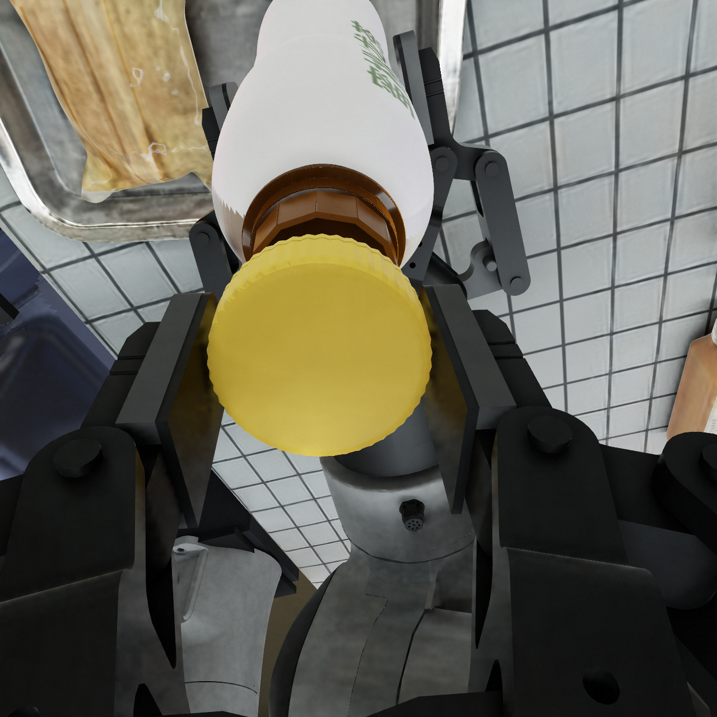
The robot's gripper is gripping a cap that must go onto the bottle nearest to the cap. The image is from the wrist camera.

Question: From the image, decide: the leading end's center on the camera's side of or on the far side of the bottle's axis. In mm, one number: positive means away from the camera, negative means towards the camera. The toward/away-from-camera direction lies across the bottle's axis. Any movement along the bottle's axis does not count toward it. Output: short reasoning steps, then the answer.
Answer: Leading end at x=321, y=336, bottle at x=324, y=280
Gap along the axis ≈ 23.4 mm
Pushed straight on, it lands at x=321, y=268
Its miss has a component of 11.9 px towards the camera
Scale that way ≈ 3.72 px/mm
Offset = 11.9 / 3.72 = 3.2 mm
Answer: -3.2
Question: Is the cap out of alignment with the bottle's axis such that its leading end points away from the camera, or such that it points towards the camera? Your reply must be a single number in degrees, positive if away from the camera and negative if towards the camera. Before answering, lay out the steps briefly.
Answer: If it were straight, the cap would be seen about 40° from end-on
It's seen about 25° from end-on
Its tail end leans 40 - 25 = 15° towards the camera, so its leading end points away from the camera
Answer: 15
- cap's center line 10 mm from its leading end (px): x=321, y=359
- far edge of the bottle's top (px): x=324, y=337
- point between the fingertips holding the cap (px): x=320, y=346
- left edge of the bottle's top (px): x=249, y=279
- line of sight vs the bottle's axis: 34°
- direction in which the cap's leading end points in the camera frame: [-0.06, -0.45, 0.89]
